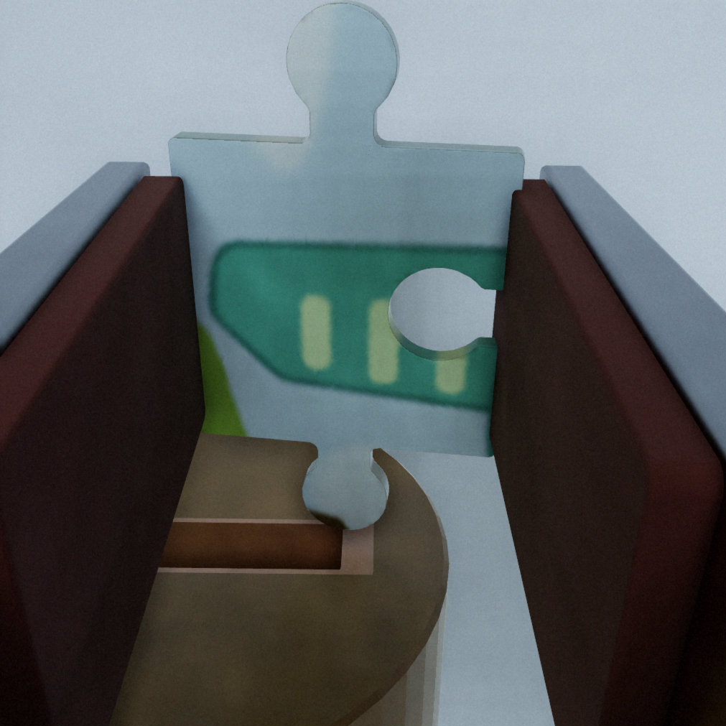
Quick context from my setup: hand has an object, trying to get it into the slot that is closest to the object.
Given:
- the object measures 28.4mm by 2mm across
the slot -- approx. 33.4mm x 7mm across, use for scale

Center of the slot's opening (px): (178, 544)
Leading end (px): (345, 523)
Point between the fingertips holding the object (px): (345, 304)
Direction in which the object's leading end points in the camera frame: [-0.01, 0.87, 0.49]
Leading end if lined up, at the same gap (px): (176, 525)
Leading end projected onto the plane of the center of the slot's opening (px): (345, 542)
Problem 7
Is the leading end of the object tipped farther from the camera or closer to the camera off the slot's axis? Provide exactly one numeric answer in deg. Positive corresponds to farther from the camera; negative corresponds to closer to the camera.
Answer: -0.1
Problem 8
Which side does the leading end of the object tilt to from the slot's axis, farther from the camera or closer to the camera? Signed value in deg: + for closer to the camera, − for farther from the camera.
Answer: 0.1
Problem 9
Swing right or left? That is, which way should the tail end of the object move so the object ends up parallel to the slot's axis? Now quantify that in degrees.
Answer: Left, 0.3°
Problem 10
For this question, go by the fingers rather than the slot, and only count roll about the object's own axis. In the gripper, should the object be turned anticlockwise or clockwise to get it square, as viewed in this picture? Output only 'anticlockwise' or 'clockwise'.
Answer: anticlockwise
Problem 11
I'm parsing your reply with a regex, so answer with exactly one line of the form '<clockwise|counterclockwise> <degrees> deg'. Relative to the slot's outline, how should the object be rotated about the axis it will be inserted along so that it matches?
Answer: counterclockwise 7.0 deg
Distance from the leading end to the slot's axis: 17.1 mm
